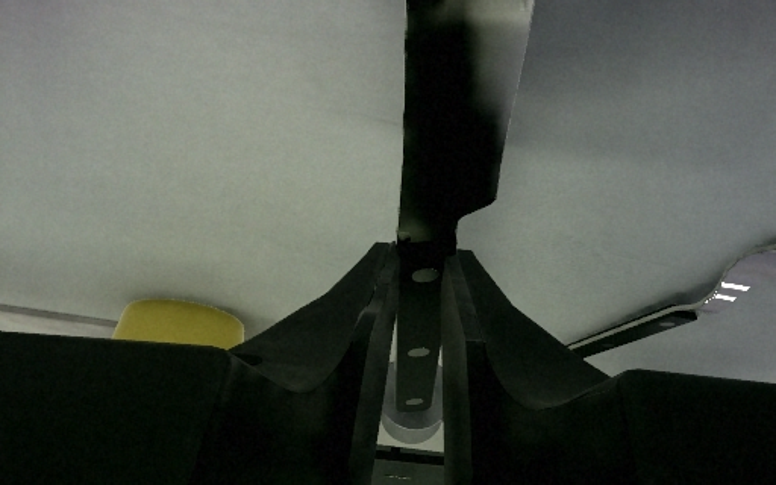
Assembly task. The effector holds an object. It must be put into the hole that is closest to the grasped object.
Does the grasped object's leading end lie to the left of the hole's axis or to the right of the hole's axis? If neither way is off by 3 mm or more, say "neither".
neither
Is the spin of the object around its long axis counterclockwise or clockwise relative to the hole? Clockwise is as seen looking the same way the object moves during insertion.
Counterclockwise
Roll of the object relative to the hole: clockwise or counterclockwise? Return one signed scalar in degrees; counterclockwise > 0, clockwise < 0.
+11
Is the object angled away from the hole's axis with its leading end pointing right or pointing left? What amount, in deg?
0°
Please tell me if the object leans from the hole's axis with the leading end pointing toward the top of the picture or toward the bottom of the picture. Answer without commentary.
Down
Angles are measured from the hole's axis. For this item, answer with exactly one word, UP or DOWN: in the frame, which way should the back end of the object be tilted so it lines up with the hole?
DOWN
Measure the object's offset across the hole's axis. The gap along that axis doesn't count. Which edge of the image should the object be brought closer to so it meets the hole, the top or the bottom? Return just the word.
top
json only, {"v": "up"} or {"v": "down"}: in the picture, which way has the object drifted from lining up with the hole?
{"v": "down"}
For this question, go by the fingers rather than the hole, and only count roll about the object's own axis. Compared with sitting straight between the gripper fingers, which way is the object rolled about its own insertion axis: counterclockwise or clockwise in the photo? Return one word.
counterclockwise
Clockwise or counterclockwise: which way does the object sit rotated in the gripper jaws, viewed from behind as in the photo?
Counterclockwise
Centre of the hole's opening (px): [414, 391]
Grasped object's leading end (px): [412, 405]
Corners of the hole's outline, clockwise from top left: [395, 378], [436, 382], [434, 404], [393, 400]
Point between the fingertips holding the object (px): [424, 240]
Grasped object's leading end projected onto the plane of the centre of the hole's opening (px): [412, 407]
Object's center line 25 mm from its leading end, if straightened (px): [414, 393]
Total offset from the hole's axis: 5.9 mm
